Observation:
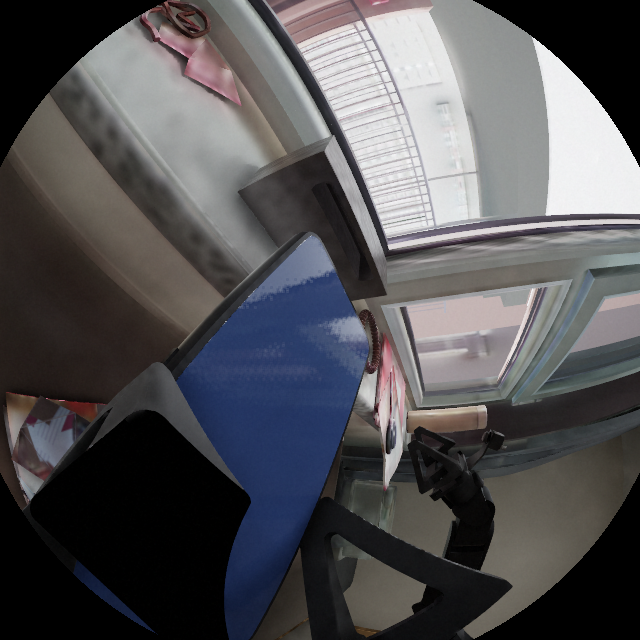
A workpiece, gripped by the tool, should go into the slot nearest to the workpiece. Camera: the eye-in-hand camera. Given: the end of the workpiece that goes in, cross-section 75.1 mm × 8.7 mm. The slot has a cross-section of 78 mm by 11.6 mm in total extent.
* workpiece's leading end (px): [341, 293]
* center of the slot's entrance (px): [347, 237]
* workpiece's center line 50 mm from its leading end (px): [301, 370]
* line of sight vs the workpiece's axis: 38 degrees
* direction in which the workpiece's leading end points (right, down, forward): [0.34, -0.62, 0.70]
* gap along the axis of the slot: 42.5 mm
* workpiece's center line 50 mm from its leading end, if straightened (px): [326, 389]
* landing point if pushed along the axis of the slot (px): [348, 242]

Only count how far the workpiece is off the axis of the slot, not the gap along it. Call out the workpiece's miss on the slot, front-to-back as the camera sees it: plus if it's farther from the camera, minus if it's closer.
+3.5 mm

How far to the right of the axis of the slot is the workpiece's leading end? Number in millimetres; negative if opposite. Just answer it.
+1.2

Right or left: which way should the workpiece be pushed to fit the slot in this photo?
It should be pushed to the left.

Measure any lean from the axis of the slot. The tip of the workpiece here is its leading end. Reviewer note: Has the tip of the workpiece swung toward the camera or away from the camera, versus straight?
The tip has swung 13° away from the camera.

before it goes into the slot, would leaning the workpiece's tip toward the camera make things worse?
no

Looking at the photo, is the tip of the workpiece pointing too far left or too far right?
It's pointing too far right.

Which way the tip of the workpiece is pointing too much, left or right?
It points too much to the right.

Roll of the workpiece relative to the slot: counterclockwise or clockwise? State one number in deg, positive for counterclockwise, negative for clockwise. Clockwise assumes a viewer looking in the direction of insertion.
+6
